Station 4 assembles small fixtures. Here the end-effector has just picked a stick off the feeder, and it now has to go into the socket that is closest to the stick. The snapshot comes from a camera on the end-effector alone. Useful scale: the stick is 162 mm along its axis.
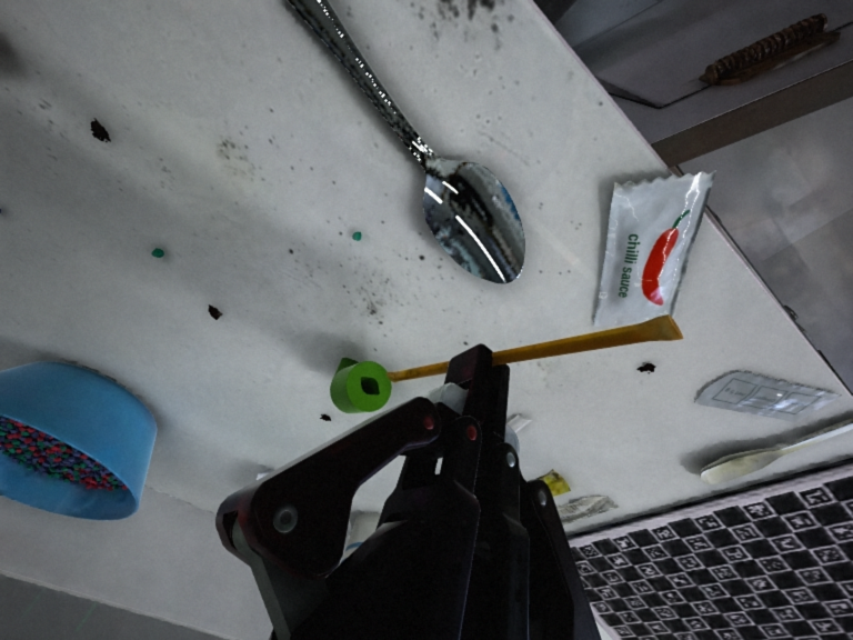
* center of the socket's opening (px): (370, 385)
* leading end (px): (391, 377)
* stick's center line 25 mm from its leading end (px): (411, 373)
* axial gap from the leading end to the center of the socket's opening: 1.4 cm
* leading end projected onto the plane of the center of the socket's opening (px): (380, 380)
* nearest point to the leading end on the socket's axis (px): (380, 383)

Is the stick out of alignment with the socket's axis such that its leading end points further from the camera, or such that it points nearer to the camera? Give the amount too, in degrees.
1 deg further

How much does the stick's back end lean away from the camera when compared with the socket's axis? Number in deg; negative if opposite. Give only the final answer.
-1

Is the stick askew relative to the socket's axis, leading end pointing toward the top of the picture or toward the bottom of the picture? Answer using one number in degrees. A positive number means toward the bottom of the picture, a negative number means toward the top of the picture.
-2

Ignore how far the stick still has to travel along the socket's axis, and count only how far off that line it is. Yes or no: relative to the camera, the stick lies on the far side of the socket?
Yes
